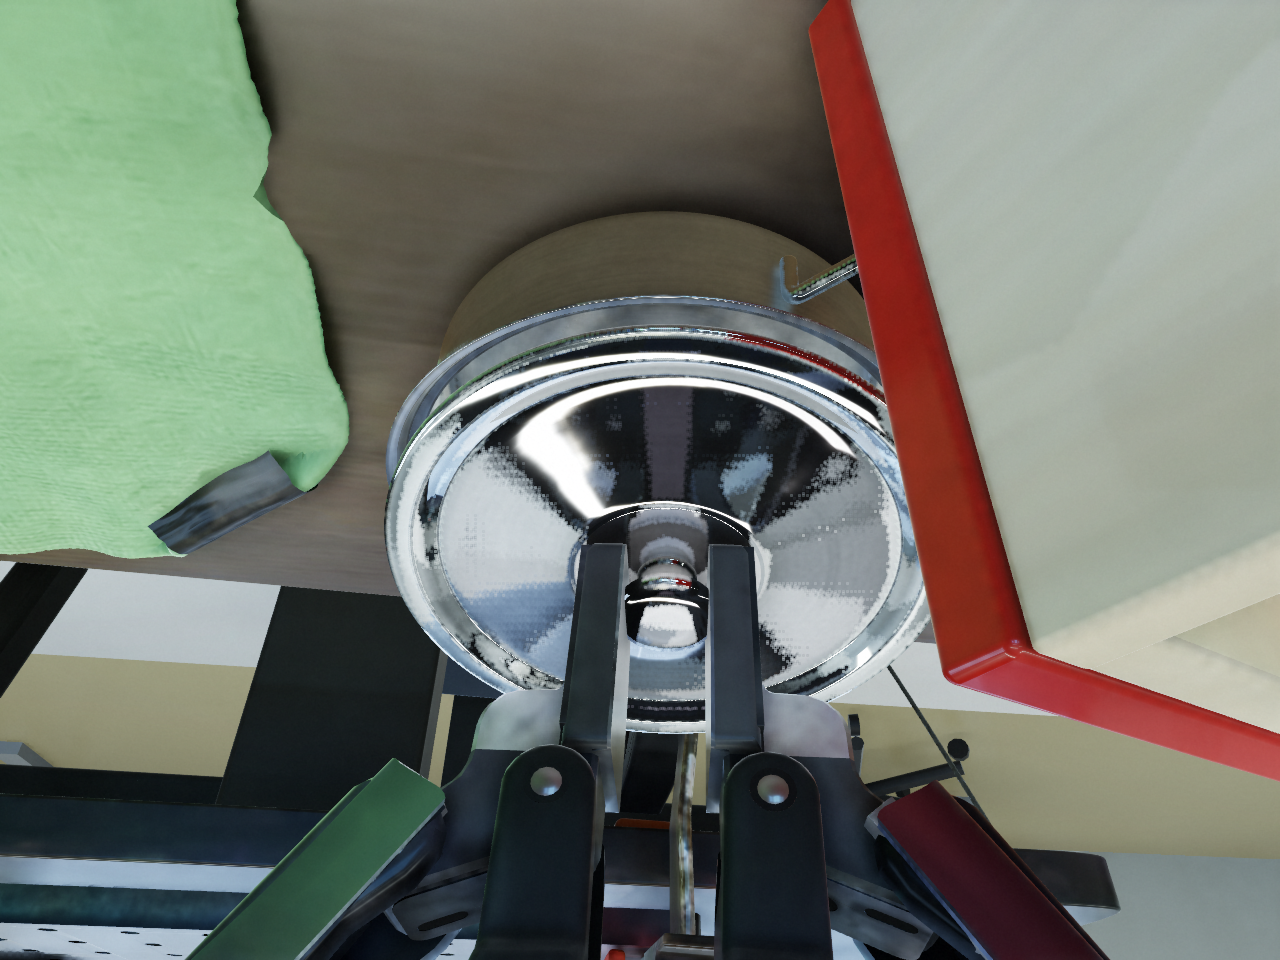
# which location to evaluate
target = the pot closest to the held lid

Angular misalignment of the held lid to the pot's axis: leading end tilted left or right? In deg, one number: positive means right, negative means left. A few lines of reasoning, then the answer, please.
Leading end at [667, 564]
10 mm back along its center line: [666, 607]
If it were straight, that would be at [667, 615]
The difference has a component of 1.2 px left
At about 5.92 px/mm, that's 1.2 / 5.92 = 0.2 mm
Its tail end leans asin(0.2 / 10) = 1° that way, so its leading end points right
Answer: 1
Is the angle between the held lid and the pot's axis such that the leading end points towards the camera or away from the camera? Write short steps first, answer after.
If it were straight, the held lid would be seen about 59° from end-on
It's seen about 46° from end-on
Its tail end leans 59 - 46 = 13° towards the camera, so its leading end points away from the camera
Answer: Away
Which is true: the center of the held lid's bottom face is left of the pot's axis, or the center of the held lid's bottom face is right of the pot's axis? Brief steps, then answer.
Leading end at [667, 564], pot at [661, 503]
Gap along the axis ≈ 12.0 mm
Pushed straight on, it lands at [666, 508]
Its miss has a component of 5.1 px right
Scale that way ≈ 5.42 px/mm
Offset = 5.1 / 5.42 = 0.9 mm
Answer: Right
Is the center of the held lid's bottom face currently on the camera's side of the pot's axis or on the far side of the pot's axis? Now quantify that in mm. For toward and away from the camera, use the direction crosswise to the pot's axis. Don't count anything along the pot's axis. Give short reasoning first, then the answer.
Leading end at [667, 564], pot at [661, 503]
Gap along the axis ≈ 12.0 mm
Pushed straight on, it lands at [666, 508]
Its miss has a component of 5.4 px away from the camera
Scale that way ≈ 3.09 px/mm
Offset = 5.4 / 3.09 = 1.7 mm
Answer: 1.7 mm to the far side
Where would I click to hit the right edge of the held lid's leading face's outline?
[949, 568]
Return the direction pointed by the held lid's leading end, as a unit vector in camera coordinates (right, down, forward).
[0.04, -0.65, 0.76]
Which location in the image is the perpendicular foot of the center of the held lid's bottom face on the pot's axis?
[661, 559]
